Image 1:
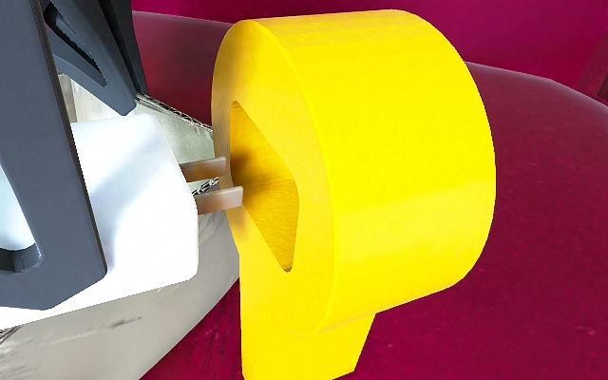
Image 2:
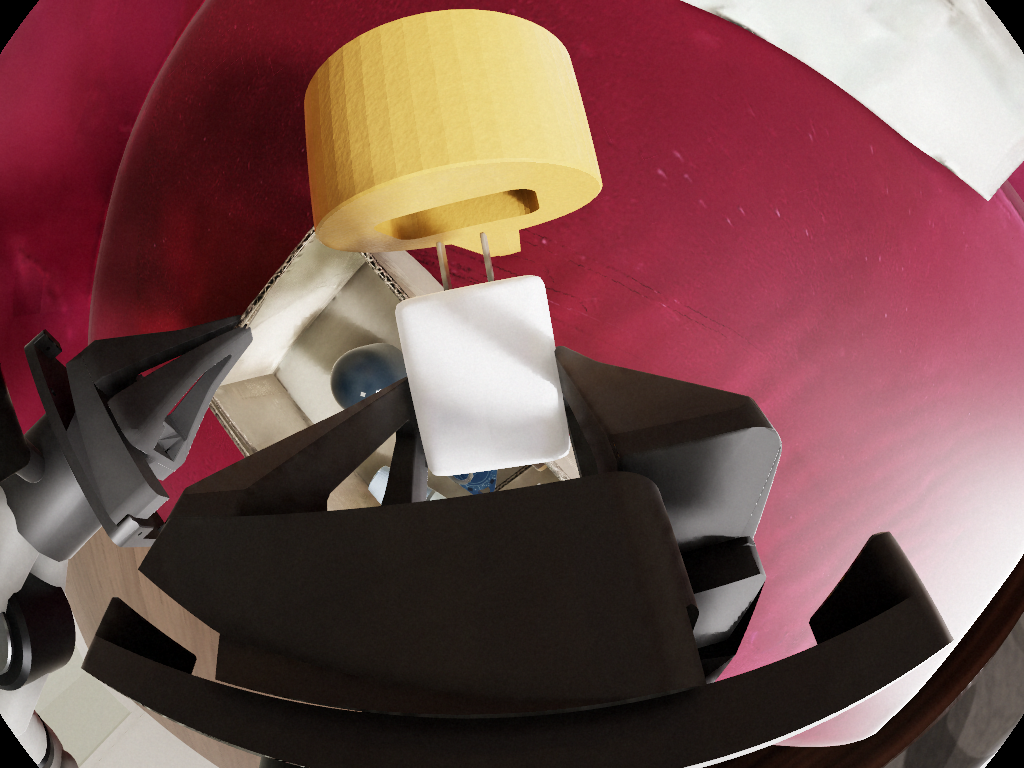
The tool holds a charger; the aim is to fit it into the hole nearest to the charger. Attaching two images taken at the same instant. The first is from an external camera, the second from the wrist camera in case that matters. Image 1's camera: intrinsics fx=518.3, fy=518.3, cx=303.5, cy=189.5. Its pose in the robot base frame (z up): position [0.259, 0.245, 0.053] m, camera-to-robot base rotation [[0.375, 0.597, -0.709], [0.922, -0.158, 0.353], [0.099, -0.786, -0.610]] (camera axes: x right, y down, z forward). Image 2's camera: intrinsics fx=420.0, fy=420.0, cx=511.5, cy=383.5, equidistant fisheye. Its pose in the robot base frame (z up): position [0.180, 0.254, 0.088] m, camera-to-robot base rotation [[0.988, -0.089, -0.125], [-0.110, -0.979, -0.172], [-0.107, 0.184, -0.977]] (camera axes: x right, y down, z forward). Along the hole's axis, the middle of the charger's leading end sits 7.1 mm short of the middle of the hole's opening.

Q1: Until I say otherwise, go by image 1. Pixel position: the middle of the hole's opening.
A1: x=259, y=183
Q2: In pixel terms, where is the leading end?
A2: x=234, y=180
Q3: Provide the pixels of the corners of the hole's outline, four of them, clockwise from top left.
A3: x=230, y=91, x=301, y=185, x=290, y=283, x=229, y=181
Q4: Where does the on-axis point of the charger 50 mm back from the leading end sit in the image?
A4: x=19, y=222
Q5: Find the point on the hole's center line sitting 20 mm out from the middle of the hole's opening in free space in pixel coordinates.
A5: x=185, y=198
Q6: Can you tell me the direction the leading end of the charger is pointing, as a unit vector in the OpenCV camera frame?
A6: [0.89, -0.19, 0.40]
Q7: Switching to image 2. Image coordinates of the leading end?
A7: x=461, y=238
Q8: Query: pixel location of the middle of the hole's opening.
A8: x=460, y=216
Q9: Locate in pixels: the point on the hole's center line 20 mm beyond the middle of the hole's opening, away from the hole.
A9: x=471, y=282
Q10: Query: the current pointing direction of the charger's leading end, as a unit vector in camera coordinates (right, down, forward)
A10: [-0.17, -0.97, -0.16]
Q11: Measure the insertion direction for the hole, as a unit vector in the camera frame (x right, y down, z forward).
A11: [-0.18, -0.97, -0.16]
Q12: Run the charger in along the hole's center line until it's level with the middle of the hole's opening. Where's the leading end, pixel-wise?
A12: x=457, y=215
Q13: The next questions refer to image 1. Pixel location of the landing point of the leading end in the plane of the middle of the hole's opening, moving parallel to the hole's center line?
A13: x=259, y=175
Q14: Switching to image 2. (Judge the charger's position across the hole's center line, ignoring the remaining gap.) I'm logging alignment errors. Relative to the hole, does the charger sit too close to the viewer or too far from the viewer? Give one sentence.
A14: It sits too close to the viewer.
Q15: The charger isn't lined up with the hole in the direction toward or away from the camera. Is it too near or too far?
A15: Too near
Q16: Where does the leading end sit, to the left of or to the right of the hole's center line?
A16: left
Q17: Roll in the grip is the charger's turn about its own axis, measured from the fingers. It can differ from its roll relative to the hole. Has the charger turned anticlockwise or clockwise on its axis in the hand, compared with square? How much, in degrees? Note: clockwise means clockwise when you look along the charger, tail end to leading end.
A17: clockwise, 1 degree
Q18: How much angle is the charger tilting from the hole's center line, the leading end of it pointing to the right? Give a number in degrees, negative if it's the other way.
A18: 0
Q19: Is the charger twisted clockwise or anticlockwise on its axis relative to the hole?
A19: clockwise
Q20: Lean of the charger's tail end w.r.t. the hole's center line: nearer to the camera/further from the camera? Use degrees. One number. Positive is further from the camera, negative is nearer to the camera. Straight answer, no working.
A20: 0
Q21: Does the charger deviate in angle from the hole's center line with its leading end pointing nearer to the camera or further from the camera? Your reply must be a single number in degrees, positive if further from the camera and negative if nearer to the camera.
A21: 0
